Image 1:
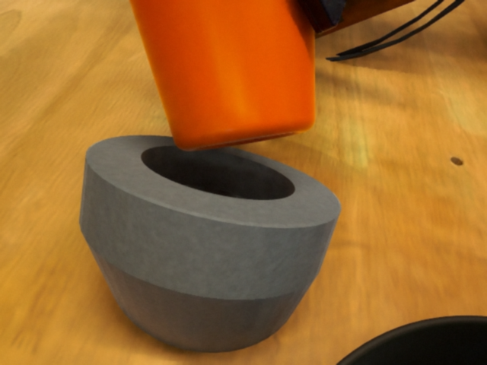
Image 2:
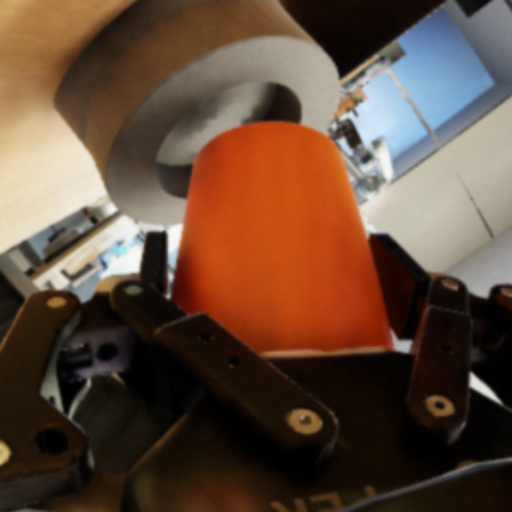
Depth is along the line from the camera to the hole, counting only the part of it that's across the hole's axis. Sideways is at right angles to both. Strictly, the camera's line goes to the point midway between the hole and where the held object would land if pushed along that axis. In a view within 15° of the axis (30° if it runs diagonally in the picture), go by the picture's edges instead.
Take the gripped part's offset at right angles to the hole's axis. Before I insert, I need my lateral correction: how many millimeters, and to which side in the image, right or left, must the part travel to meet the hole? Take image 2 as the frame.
8.4 mm, left

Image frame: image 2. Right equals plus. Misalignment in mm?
8.4 mm

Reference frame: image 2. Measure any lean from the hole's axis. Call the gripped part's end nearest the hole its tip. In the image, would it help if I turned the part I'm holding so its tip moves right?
No

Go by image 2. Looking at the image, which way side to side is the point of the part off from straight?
Right
